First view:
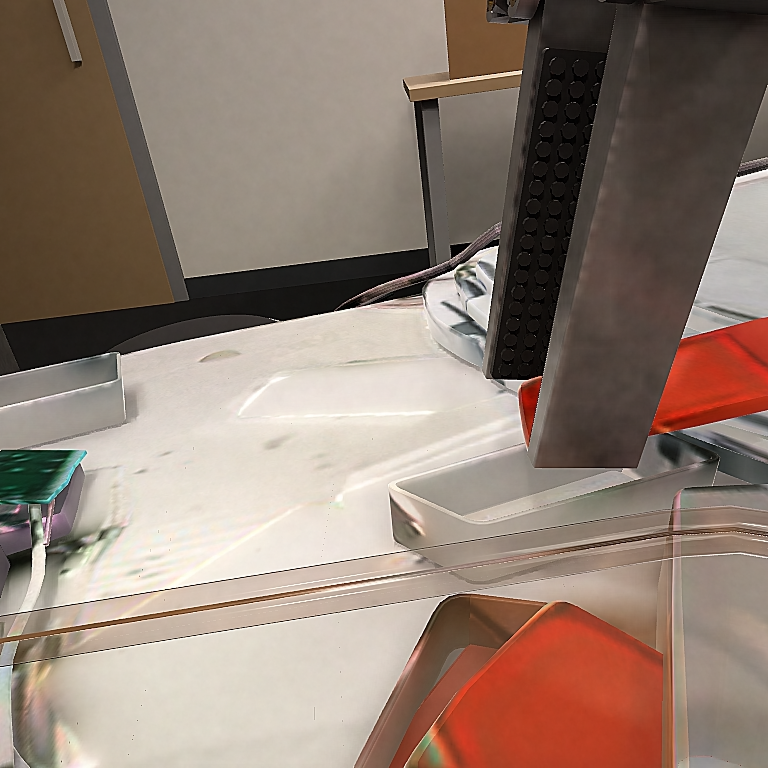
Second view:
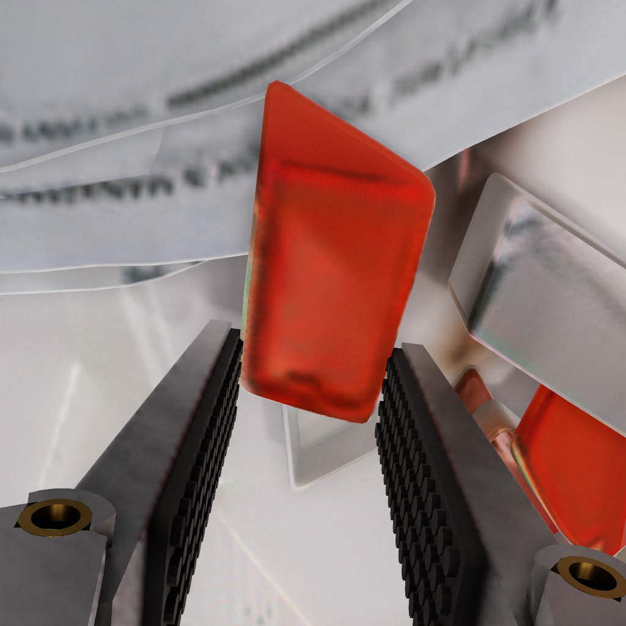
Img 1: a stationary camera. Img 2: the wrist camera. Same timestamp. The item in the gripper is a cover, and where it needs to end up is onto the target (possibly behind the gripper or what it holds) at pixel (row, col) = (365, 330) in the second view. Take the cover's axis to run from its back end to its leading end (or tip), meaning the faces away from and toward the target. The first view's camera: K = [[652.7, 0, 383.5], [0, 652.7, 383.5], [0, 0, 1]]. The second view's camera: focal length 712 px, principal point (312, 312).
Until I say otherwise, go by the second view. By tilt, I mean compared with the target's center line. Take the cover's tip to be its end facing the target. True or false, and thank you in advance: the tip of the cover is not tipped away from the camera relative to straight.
True

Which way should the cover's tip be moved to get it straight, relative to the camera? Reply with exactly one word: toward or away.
away

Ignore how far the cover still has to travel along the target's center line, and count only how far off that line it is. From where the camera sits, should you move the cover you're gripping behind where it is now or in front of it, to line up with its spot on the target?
Behind

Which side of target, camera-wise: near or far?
Near.

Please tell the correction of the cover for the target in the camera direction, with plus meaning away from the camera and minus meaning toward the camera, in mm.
+27.8 mm
